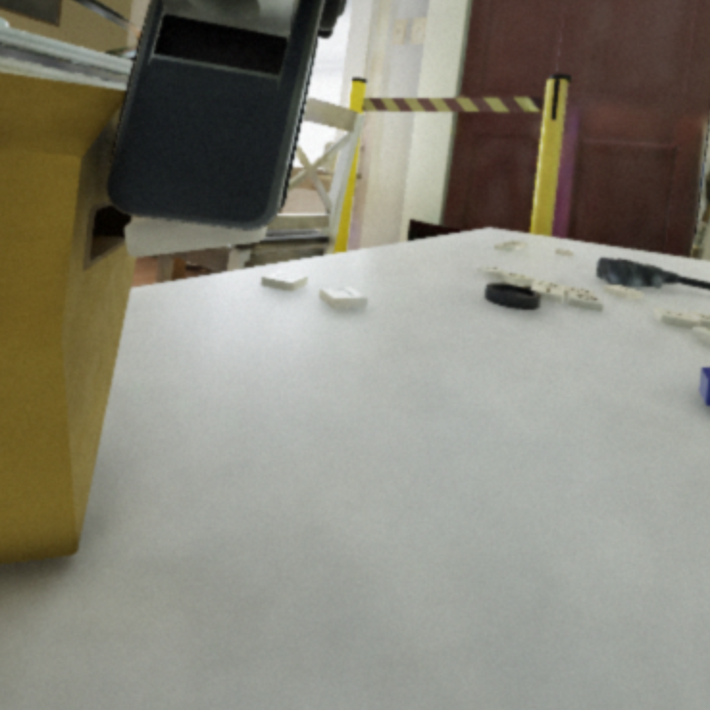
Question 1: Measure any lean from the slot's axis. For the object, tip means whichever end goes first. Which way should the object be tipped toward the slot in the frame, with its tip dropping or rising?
rising
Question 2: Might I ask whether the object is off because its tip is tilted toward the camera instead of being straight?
No
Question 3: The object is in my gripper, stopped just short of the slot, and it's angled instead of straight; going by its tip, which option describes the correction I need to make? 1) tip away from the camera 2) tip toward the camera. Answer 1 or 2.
2
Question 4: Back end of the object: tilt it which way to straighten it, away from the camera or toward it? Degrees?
Away from the camera, 7.7°
